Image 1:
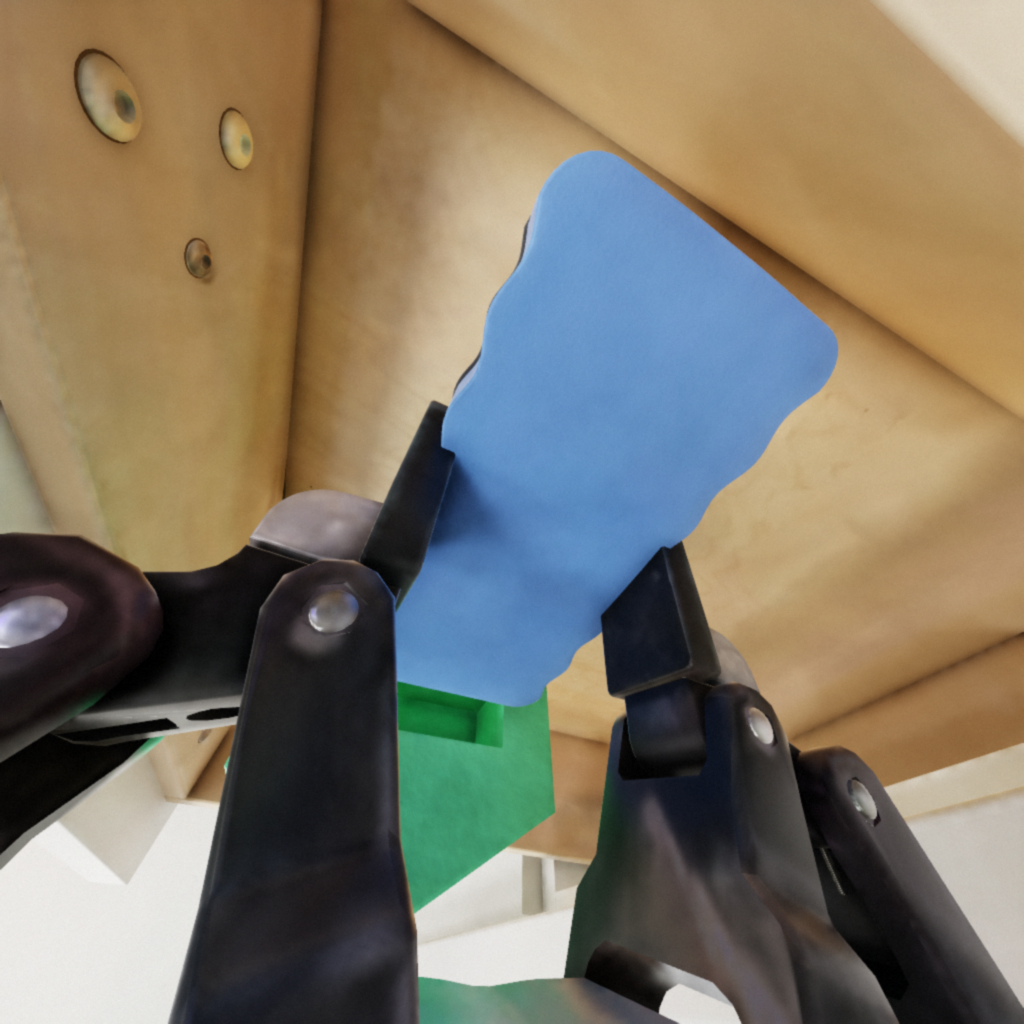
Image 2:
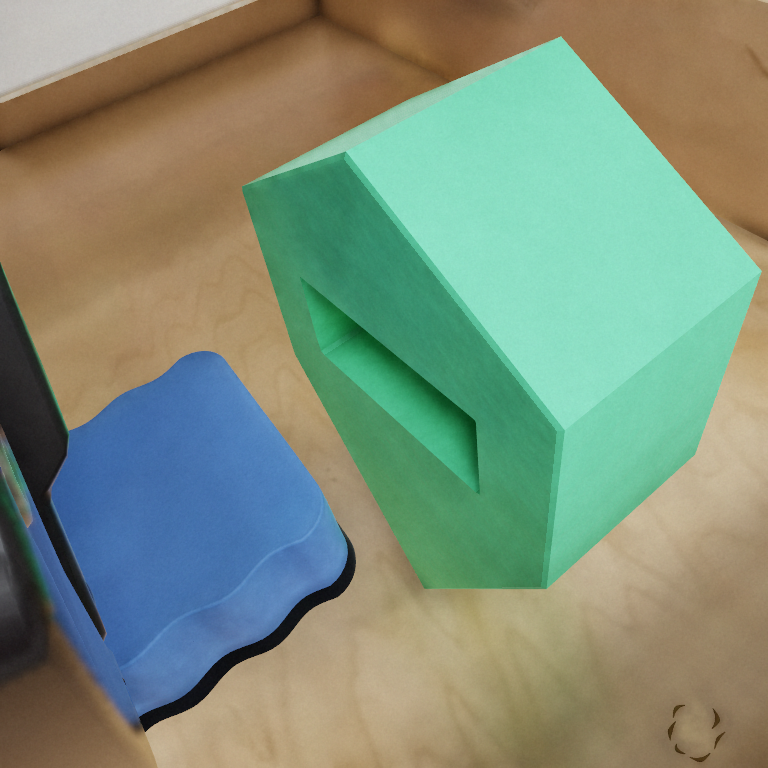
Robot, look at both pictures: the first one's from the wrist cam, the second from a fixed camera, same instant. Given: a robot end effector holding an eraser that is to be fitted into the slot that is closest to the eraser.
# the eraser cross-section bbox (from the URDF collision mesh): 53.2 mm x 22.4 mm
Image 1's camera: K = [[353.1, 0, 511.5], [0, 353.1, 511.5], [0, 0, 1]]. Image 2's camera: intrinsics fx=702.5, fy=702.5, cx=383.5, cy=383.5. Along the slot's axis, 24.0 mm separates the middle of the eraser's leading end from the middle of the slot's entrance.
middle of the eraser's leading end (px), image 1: (446, 656)
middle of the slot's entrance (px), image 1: (426, 694)
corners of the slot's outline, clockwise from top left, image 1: (355, 642), (504, 676), (502, 748), (324, 716)
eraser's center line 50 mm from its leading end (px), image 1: (527, 527)
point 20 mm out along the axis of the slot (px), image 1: (442, 663)
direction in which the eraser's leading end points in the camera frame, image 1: [-0.45, 0.77, 0.44]
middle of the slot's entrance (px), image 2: (385, 380)
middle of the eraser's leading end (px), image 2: (288, 447)
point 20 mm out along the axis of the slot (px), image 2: (305, 435)
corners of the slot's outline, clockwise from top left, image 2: (299, 275), (476, 421), (479, 496), (320, 351)
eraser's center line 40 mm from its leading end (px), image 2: (103, 573)
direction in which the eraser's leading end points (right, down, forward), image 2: [0.81, -0.55, 0.21]
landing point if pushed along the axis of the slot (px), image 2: (385, 380)
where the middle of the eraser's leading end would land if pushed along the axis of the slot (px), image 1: (426, 694)
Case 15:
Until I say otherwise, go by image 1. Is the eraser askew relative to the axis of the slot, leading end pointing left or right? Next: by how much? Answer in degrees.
left, 3°
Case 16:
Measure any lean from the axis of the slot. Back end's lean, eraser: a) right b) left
a
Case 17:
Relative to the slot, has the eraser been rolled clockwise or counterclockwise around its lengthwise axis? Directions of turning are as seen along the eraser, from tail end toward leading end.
counterclockwise
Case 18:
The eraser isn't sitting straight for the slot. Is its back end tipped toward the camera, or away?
Away
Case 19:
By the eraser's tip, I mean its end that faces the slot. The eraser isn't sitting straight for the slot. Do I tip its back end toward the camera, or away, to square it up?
Toward
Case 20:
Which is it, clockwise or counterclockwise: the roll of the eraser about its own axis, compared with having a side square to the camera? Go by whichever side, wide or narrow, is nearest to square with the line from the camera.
counterclockwise
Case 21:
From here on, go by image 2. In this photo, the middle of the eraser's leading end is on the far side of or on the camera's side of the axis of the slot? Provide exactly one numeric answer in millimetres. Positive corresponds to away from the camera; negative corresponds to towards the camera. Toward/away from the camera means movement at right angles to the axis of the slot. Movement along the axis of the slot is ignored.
-0.2
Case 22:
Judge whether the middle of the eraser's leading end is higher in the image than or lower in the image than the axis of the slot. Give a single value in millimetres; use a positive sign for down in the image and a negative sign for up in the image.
0.0
